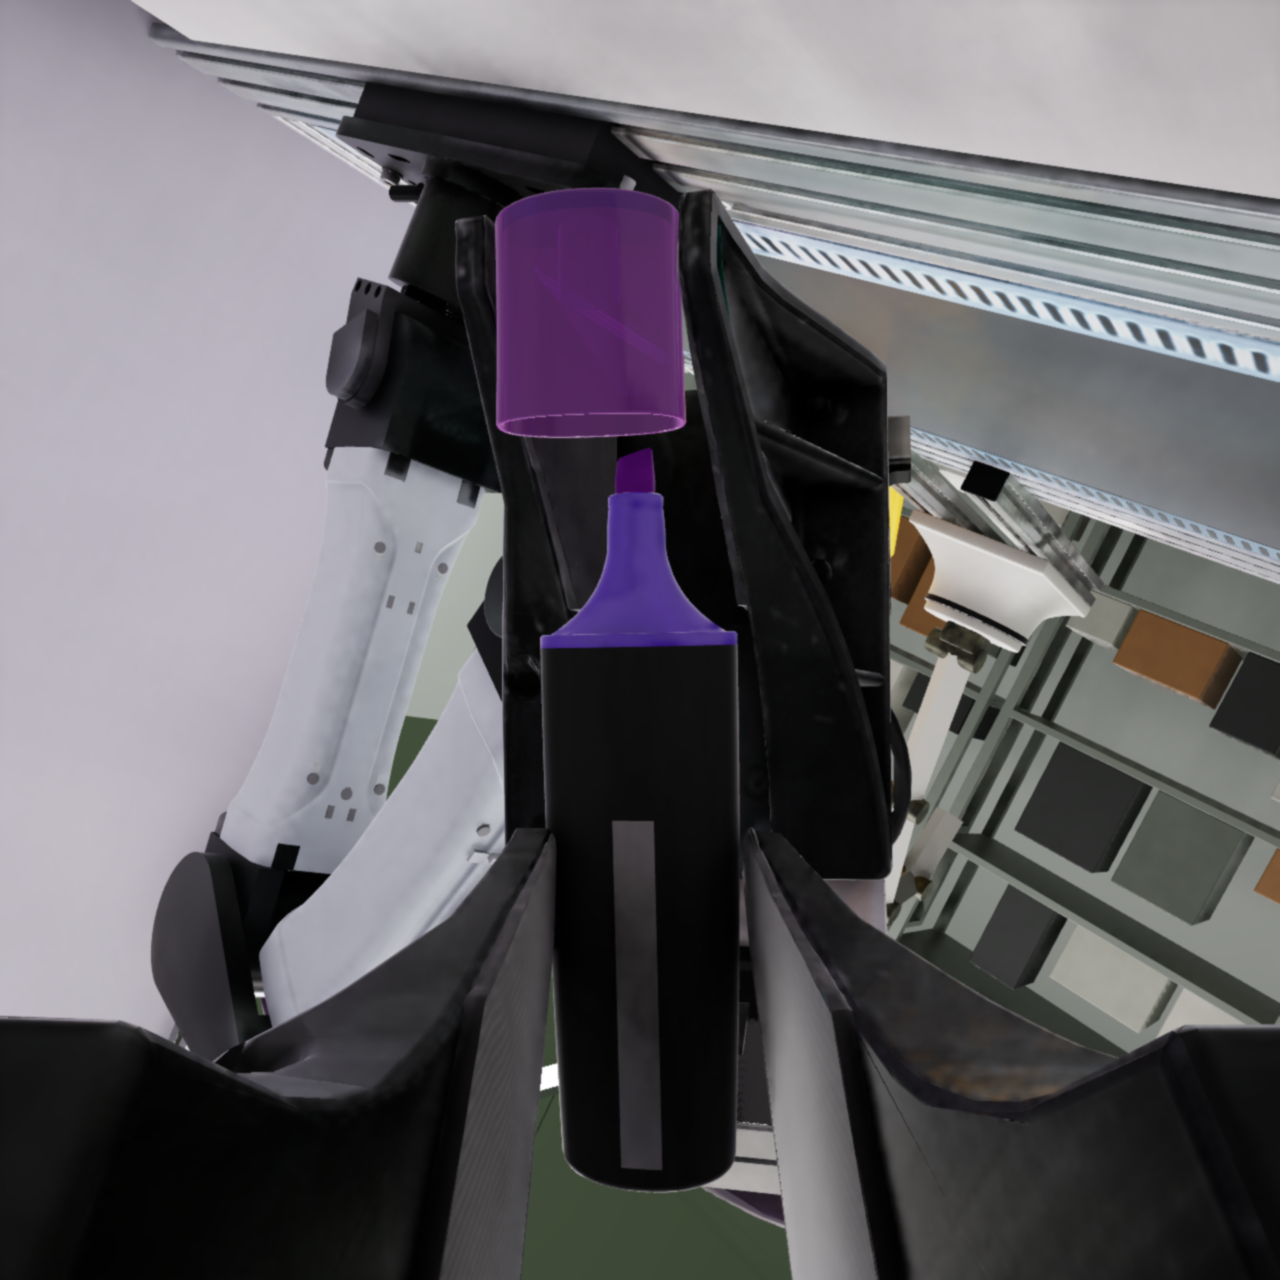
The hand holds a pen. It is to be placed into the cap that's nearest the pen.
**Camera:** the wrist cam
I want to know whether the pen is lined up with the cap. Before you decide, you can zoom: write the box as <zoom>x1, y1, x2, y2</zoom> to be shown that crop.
<zoom>460, 280, 920, 740</zoom>
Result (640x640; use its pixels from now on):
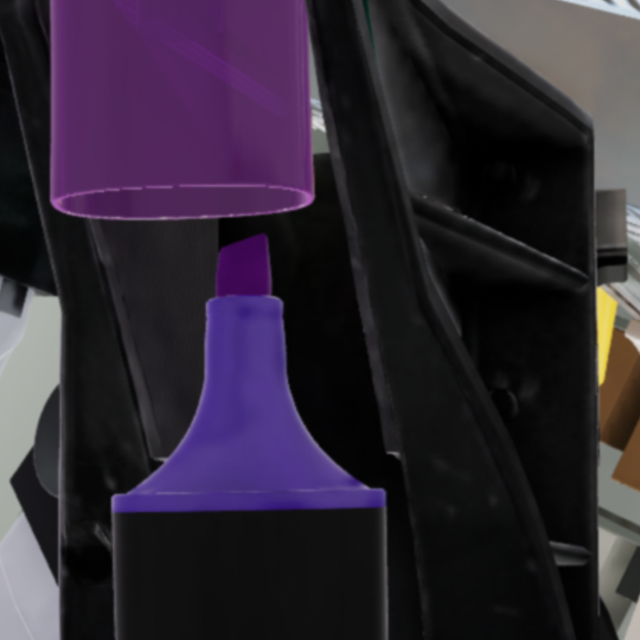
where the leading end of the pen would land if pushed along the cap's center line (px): (243, 196)
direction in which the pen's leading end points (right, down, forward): [-0.02, -1.00, 0.00]
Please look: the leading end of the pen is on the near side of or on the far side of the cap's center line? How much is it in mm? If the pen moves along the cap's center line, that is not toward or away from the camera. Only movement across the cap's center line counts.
near side, 3 mm
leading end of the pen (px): (243, 234)
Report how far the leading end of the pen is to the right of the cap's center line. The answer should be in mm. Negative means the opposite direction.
6
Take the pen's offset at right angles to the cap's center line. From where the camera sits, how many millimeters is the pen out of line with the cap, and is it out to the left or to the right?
6 mm, to the right
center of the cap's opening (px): (182, 202)
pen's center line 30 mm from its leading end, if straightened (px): (249, 532)
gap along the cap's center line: 4 mm
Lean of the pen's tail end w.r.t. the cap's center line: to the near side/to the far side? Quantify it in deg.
0°
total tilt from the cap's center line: 0°
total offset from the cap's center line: 7 mm
